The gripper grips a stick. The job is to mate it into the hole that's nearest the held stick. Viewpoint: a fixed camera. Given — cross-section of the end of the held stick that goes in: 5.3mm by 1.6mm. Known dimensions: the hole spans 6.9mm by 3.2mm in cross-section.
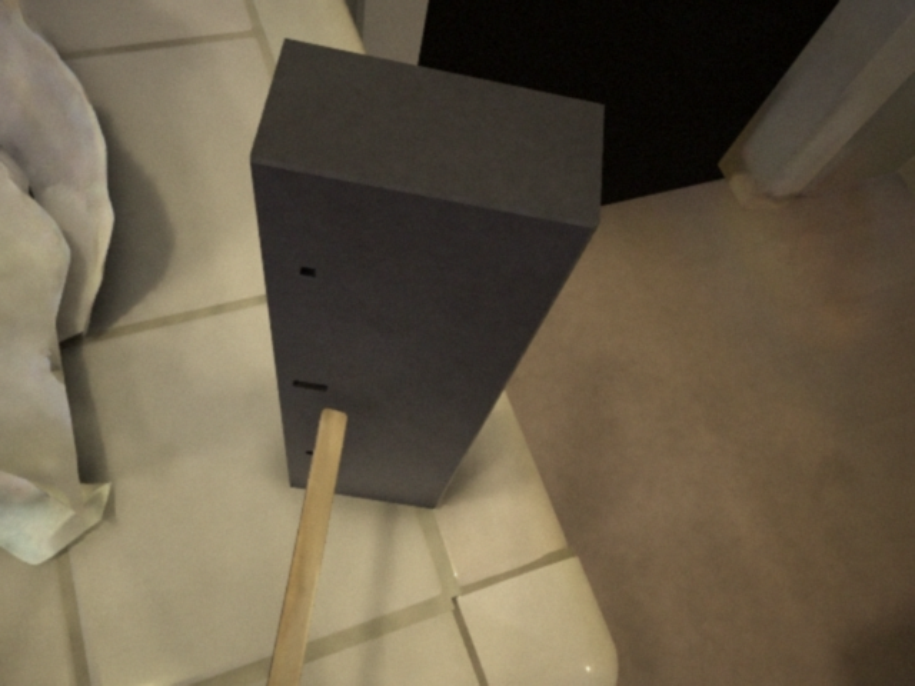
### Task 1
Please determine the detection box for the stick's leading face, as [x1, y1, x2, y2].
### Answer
[321, 407, 348, 416]

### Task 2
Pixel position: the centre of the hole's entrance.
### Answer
(310, 385)

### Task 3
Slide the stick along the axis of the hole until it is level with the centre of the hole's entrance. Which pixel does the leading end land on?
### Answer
(338, 393)

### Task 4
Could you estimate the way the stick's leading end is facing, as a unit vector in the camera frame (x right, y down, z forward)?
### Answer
[0.10, -0.86, 0.51]

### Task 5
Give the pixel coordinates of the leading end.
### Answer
(335, 411)

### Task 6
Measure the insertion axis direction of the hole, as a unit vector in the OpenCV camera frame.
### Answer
[0.11, -0.89, 0.44]

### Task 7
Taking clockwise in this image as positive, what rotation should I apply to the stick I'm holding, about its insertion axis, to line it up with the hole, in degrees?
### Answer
-14°

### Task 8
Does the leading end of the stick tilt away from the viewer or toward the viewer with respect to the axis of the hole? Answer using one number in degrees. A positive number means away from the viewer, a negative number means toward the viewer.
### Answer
4

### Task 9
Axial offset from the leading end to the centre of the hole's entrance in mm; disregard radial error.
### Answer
4 mm

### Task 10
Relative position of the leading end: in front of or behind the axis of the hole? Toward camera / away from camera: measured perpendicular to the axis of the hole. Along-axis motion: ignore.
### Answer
behind

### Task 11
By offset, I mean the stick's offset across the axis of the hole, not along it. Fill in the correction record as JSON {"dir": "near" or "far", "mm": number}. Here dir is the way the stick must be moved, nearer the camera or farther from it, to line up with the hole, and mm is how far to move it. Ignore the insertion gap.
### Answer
{"dir": "near", "mm": 1}

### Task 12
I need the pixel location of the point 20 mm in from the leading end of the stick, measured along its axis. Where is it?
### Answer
(315, 510)
